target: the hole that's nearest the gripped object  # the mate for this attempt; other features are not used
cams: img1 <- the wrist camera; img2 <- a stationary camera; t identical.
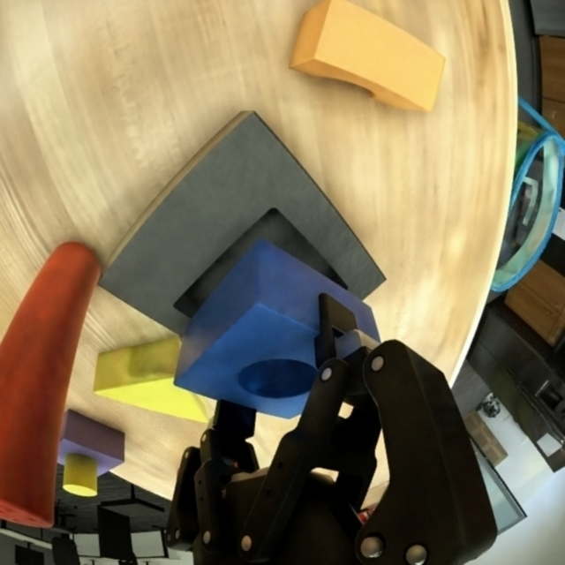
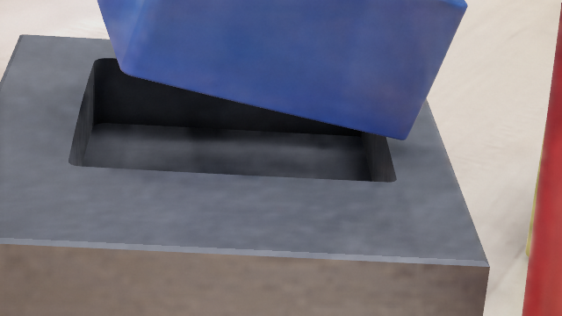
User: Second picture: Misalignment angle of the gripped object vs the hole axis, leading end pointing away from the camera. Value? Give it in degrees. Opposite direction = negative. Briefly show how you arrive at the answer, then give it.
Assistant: If it were straight, the gripped object would be seen about 72° from end-on
It's seen about 70° from end-on
Its tail end leans 72 - 70 = 2° closer to the camera, so its leading end points farther from the camera
=> 2
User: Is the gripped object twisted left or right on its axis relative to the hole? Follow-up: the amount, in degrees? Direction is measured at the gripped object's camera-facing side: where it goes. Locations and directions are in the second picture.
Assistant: 13° right
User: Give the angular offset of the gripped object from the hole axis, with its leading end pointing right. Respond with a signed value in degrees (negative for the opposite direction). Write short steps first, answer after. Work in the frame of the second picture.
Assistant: Leading end at [236, 42]
10 mm back along its center line: [250, 7]
If it were straight, that would be at [239, 4]
The difference has a component of 11.2 px right
At about 3.91 px/mm, that's 11.2 / 3.91 = 2.9 mm
Its tail end leans asin(2.9 / 10) = 17° that way, so its leading end points left
=> -17
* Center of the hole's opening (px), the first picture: [267, 297]
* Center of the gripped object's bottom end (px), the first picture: [277, 318]
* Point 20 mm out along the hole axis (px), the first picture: [276, 318]
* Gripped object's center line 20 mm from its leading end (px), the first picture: [277, 349]
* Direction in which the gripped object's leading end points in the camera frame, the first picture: [-0.03, -0.67, 0.74]
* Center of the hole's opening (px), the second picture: [232, 114]
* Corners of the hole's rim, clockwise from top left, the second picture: [93, 57], [367, 72], [399, 183], [65, 166]
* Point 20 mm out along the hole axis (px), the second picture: [236, 42]
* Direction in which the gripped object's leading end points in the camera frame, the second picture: [-0.36, 0.84, 0.40]
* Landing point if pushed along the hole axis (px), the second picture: [232, 113]
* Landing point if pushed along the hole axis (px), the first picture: [267, 297]
